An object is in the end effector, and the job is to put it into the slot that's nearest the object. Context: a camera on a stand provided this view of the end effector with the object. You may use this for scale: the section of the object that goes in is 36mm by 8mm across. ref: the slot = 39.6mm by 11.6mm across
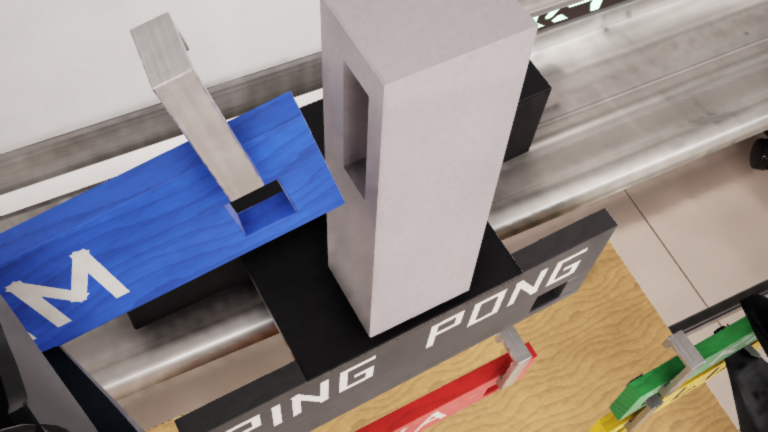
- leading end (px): (319, 150)
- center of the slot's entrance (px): (354, 135)
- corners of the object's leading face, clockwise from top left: (289, 89), (302, 115), (346, 203), (334, 180)
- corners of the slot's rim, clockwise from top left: (343, 59), (368, 96), (364, 200), (343, 167)
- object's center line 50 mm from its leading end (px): (121, 248)
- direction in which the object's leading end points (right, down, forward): [0.89, -0.45, 0.04]
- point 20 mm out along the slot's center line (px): (276, 167)
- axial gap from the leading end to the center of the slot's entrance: 9 mm
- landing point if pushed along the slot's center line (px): (355, 136)
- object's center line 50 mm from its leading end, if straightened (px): (107, 236)
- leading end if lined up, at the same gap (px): (319, 149)

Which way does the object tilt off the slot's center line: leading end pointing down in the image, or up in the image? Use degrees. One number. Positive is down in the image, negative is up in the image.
-4

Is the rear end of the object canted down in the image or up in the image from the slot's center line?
down

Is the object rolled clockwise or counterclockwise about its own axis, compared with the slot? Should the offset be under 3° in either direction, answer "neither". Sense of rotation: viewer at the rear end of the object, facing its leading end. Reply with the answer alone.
counterclockwise

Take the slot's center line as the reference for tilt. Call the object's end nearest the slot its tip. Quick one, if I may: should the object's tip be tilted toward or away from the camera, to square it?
Away
